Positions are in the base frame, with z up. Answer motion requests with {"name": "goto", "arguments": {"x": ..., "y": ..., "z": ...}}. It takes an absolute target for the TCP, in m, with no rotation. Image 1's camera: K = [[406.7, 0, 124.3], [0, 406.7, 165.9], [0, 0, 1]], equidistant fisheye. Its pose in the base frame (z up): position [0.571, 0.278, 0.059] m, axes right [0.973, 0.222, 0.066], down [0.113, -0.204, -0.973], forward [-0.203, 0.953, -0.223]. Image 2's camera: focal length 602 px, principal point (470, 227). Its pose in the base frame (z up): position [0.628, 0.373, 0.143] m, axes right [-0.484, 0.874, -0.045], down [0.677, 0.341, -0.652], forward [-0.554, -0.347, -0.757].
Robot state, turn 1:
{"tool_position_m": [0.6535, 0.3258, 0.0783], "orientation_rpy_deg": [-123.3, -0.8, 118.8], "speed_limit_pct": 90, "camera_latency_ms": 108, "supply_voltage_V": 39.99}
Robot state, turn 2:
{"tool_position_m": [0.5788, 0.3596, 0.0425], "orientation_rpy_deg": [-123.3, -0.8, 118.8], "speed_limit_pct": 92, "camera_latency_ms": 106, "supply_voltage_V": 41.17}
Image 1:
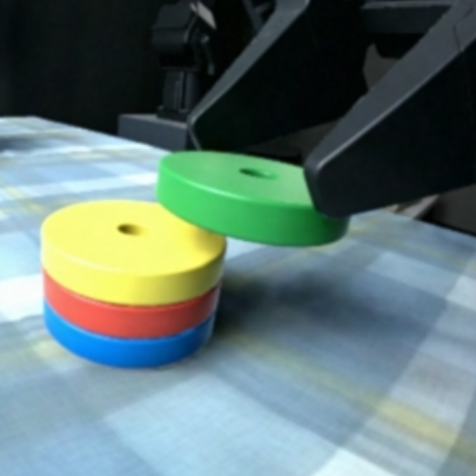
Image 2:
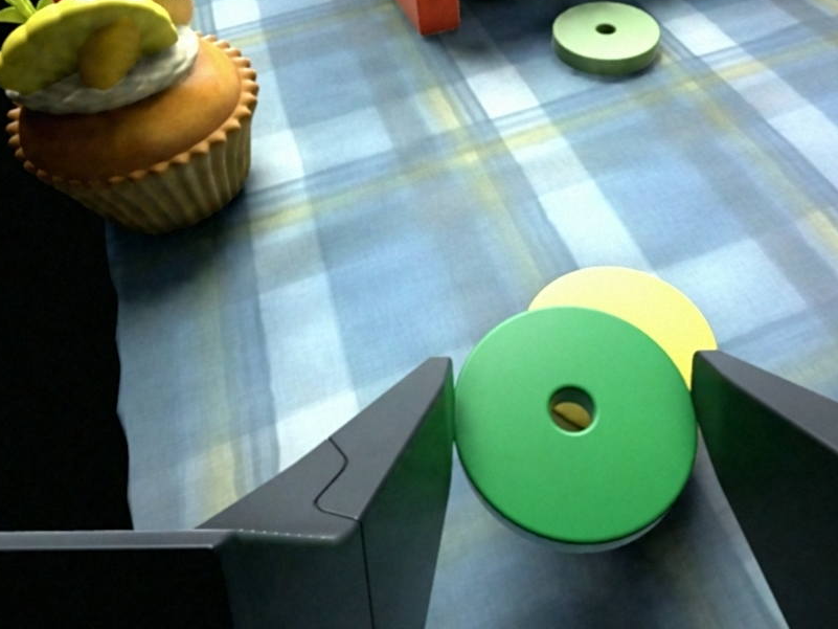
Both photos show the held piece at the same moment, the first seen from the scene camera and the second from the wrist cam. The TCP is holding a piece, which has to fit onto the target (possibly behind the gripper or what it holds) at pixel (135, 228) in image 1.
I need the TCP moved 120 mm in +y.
{"name": "goto", "arguments": {"x": 0.5788, "y": 0.4796, "z": 0.0425}}
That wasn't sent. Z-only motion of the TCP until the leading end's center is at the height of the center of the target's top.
{"name": "goto", "arguments": {"x": 0.5788, "y": 0.3596, "z": 0.0337}}
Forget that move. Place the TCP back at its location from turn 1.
{"name": "goto", "arguments": {"x": 0.6535, "y": 0.3258, "z": 0.0783}}
